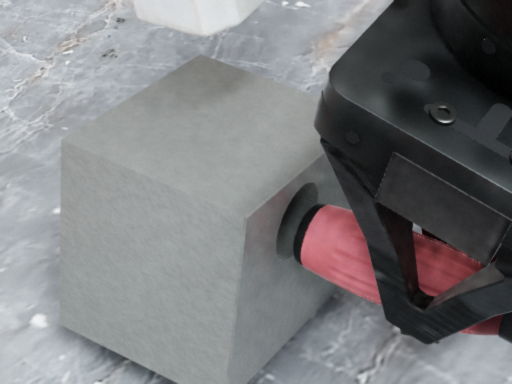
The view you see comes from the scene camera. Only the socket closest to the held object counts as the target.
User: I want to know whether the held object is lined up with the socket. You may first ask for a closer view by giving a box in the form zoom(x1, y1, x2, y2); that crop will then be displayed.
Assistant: zoom(230, 70, 490, 330)
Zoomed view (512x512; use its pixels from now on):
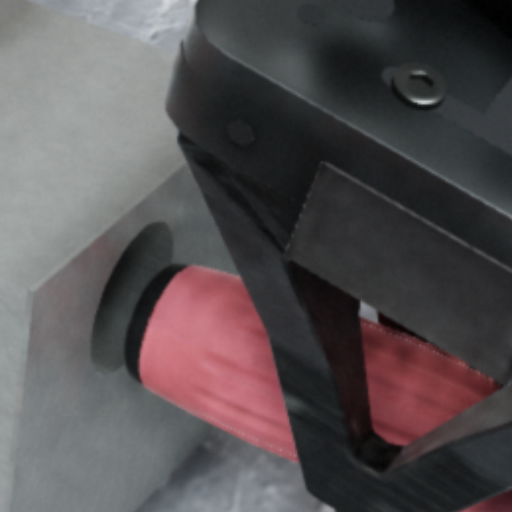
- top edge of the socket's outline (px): (164, 222)
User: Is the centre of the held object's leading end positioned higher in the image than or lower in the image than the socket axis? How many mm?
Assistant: 2 mm lower
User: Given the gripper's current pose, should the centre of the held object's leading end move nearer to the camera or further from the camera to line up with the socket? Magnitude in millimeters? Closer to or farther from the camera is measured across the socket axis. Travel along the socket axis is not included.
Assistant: 1 mm nearer
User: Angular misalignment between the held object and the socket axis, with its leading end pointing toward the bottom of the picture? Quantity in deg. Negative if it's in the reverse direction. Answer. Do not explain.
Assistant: +1
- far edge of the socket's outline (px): (158, 309)
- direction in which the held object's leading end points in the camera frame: [-0.86, -0.34, 0.39]
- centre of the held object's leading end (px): (145, 316)
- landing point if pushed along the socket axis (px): (130, 310)
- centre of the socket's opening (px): (132, 298)
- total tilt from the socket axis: 1°
